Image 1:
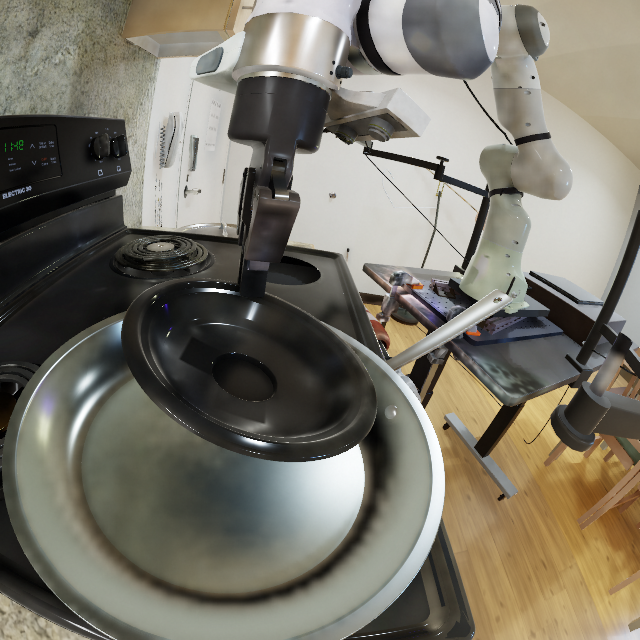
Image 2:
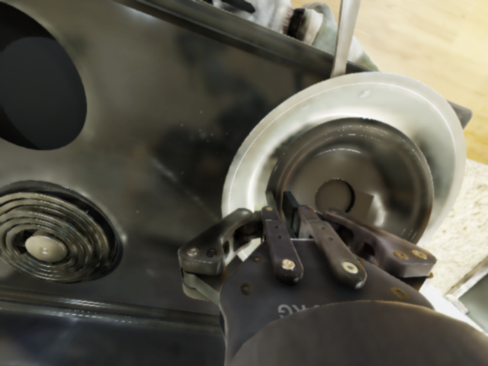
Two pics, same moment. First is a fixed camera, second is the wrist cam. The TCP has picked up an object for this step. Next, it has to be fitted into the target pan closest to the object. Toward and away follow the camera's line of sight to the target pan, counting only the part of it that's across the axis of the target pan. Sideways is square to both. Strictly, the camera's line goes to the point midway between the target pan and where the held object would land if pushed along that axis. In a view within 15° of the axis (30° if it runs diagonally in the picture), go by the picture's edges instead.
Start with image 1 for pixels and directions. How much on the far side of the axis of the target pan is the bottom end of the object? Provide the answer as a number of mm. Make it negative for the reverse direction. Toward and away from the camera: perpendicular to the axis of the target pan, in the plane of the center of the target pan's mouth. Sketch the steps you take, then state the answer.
Image 1: leading end at (242, 380), target pan at (224, 408)
Image 2: leading end at (332, 198), target pan at (340, 205)
Let g be the gap along the axis, d the offset away from image 1's camera, and s the offset to the right in image 1
s ≈ 12.9 mm
In image 1 it looks 20.2 mm out along the axis: 0.69 g + 0.72 d - 0.03 s = 20.2
In image 2 it looks -11.9 mm out along the axis: 0.68 g - 0.63 d - 0.37 s = -11.9
Solving: g = 8.5 mm, d = 20.5 mm
=> 20.5
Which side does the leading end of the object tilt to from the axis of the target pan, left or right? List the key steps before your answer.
Leading end at (242, 380)
30 mm back along its center line: (256, 347)
If it were straight, that would be at (244, 346)
The difference has a component of 11.9 px right
At about 1.48 px/mm, that's 11.9 / 1.48 = 8.0 mm
Its tail end leans asin(8.0 / 30) = 15° that way, so its leading end points left
=> left
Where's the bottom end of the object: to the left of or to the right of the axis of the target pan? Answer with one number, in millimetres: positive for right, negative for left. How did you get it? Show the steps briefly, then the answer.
Leading end at (242, 380), target pan at (224, 408)
Gap along the axis ≈ 8.5 mm
Pushed straight in, it lands at (242, 389)
Its miss has a component of 17.9 px right
Scale that way ≈ 1.39 px/mm
Offset = 17.9 / 1.39 = 12.9 mm
=> 12.9
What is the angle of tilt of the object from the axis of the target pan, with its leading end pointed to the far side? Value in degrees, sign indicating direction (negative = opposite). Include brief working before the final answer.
Leading end at (242, 380)
30 mm back along its center line: (256, 347)
If it were straight, that would be at (244, 346)
The difference has a component of 0.7 px to the far side
At about 0.86 px/mm, that's 0.7 / 0.86 = 0.8 mm
Its tail end leans asin(0.8 / 30) = 2° that way, so its leading end points to the near side
=> -2
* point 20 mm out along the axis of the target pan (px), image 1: (224, 387)
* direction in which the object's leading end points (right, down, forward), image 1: [-0.43, 0.83, 0.36]
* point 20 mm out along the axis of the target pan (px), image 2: (349, 213)
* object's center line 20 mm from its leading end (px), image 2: (342, 201)
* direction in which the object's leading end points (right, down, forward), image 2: [-0.05, -0.11, 0.99]
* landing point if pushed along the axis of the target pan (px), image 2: (329, 195)
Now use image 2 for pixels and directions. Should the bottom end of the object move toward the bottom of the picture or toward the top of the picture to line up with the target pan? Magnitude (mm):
0.9 mm down
